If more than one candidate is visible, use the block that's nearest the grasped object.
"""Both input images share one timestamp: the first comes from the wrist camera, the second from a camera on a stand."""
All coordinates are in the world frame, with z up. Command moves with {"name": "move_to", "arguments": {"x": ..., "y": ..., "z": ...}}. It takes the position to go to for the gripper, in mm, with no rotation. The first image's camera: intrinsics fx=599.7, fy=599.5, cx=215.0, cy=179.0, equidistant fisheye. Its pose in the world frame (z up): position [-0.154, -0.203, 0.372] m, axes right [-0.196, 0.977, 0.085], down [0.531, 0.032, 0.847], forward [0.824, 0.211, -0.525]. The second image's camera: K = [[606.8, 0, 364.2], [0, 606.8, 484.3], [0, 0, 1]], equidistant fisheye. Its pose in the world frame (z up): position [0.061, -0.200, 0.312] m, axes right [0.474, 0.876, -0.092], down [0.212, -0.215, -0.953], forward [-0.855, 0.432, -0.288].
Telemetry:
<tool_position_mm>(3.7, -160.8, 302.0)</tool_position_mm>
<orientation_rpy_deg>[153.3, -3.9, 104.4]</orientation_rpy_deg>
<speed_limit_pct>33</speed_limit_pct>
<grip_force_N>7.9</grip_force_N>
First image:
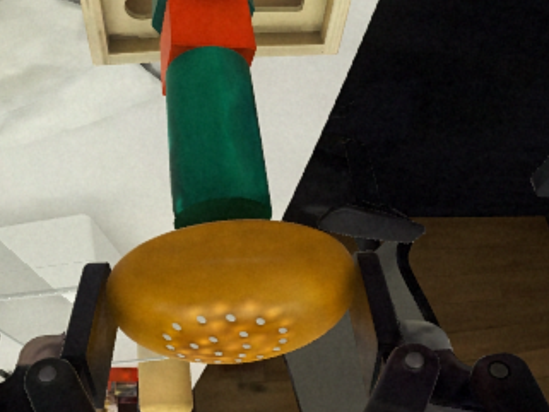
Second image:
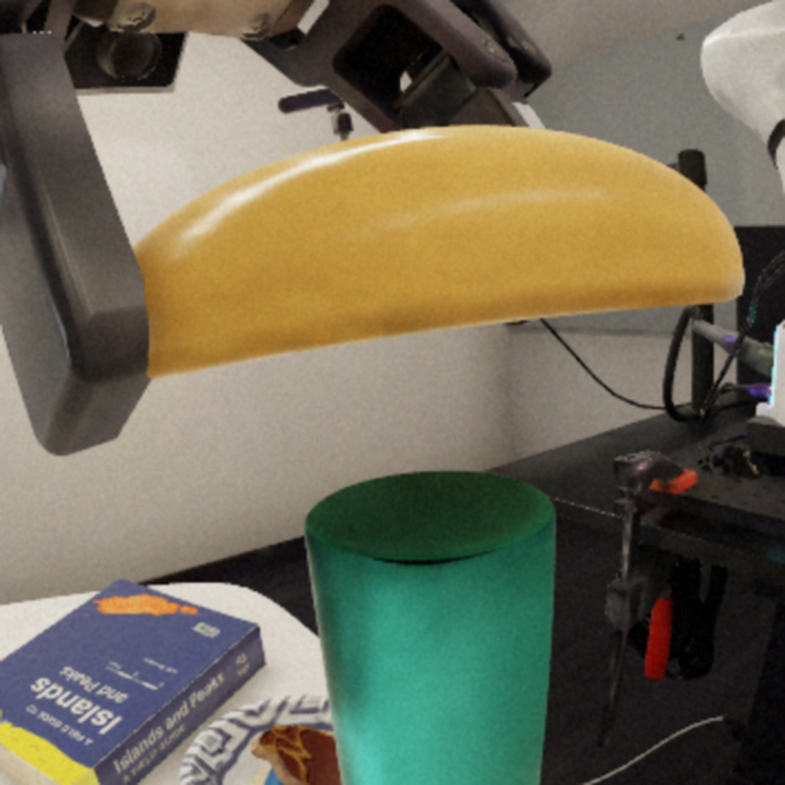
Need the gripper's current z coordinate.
302.0

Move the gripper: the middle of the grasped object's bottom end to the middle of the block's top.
{"name": "move_to", "arguments": {"x": 3.9, "y": -161.0, "z": 281.8}}

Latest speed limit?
33%
